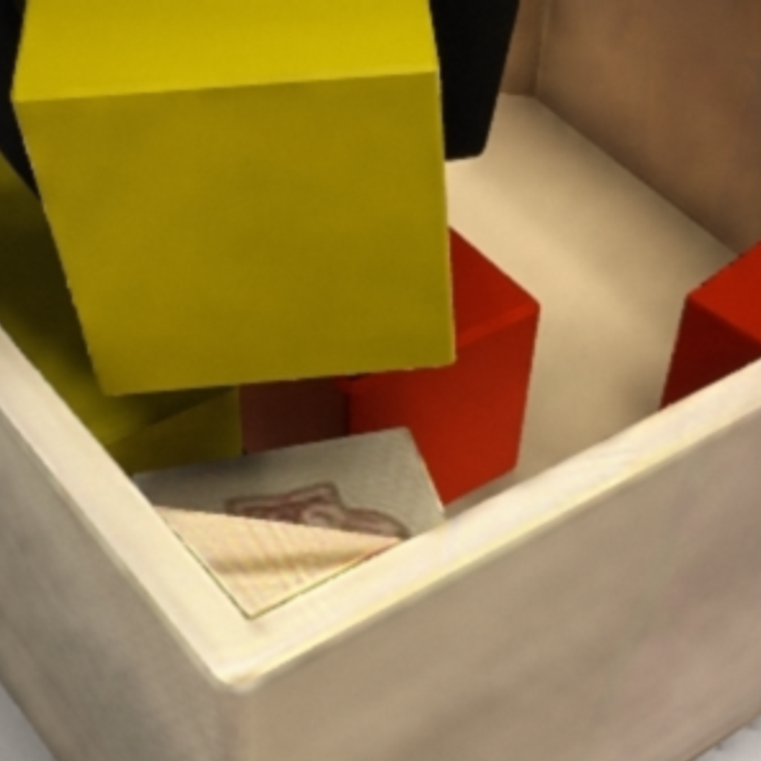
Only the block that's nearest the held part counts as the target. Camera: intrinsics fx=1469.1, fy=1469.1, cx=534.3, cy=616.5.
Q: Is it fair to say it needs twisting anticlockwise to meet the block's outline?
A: Yes
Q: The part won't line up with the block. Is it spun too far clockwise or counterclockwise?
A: It's spun 12.4° too far clockwise.
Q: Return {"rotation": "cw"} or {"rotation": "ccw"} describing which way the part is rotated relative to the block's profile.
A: {"rotation": "cw"}
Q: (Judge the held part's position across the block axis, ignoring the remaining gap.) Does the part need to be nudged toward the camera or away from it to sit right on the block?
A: Toward it
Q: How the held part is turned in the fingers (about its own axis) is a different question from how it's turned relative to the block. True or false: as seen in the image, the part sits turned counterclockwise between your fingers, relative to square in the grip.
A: False
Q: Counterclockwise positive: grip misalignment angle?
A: -2.0°
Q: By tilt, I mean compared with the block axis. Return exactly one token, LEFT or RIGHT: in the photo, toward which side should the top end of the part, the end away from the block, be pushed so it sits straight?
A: RIGHT
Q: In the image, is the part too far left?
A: Yes
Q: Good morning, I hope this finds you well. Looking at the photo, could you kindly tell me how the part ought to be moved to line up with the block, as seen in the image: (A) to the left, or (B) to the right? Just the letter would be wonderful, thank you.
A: B
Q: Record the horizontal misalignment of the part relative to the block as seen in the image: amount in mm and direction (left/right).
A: 2.1 mm left
